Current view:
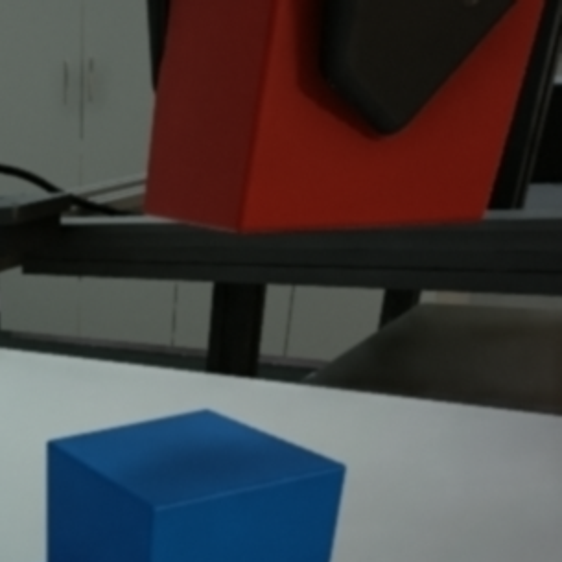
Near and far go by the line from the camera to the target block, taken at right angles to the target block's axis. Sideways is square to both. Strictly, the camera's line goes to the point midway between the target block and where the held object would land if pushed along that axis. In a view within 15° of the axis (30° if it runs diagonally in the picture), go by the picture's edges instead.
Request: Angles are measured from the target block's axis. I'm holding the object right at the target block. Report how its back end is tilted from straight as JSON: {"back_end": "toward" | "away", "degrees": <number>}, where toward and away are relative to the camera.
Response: {"back_end": "away", "degrees": 2}
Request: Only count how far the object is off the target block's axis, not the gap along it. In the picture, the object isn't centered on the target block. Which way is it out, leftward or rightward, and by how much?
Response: Rightward, 10.7 mm
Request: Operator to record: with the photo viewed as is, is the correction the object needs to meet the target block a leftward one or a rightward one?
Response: Leftward
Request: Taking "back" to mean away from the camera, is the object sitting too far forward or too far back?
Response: too far back
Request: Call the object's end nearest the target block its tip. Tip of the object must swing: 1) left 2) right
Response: 2
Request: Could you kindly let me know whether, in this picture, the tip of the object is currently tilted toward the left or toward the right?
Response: The tip is tilted toward the left.
